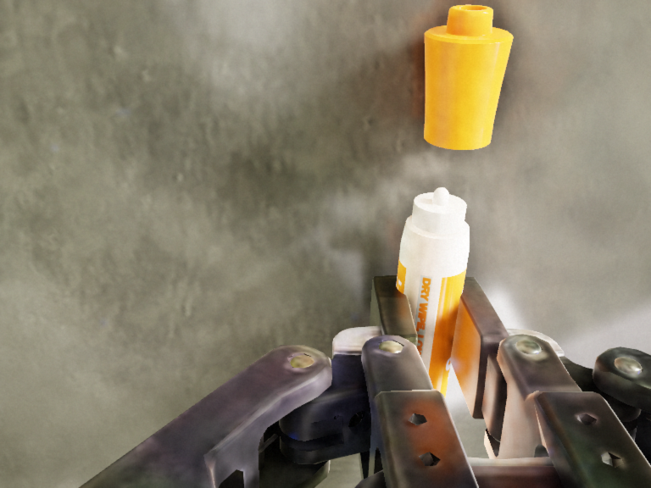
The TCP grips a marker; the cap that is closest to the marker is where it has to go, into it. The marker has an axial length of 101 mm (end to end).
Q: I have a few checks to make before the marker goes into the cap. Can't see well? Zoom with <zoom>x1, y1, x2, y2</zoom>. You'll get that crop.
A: <zoom>260, 70, 580, 390</zoom>
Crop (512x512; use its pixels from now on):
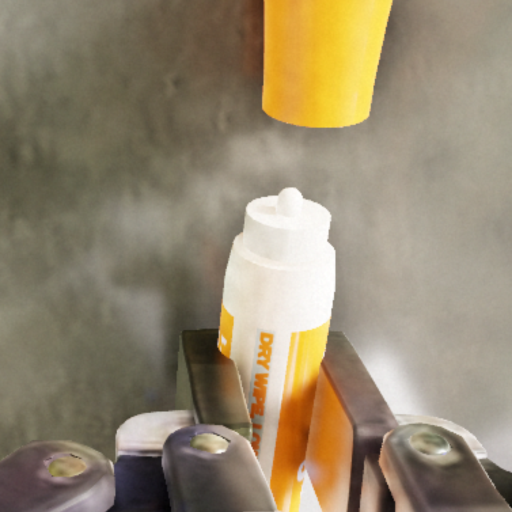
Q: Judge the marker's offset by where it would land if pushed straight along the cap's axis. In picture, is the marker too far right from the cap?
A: No
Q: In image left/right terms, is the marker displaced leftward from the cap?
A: Yes
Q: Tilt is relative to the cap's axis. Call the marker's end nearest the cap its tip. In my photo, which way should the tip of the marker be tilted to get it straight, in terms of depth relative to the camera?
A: Toward the camera
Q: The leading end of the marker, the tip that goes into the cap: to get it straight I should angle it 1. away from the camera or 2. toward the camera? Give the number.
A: 2
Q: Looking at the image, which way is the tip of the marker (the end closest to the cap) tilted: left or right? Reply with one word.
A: right
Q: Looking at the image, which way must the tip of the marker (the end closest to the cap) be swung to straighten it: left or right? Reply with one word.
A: left
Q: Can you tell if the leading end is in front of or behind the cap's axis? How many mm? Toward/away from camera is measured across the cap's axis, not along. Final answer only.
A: in front, 3.3 mm
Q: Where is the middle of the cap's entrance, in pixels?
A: (315, 108)
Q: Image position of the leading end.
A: (291, 188)
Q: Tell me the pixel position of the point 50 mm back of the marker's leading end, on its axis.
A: (256, 454)
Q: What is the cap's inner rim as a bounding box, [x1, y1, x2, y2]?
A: [267, 93, 363, 125]
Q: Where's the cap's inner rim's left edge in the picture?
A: (267, 105)
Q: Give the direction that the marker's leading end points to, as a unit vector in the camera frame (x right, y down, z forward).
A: [0.03, -0.88, -0.47]
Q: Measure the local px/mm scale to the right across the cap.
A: 7.0
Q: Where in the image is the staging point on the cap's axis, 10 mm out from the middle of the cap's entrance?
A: (308, 171)
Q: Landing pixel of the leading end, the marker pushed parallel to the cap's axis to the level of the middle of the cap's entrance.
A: (298, 115)
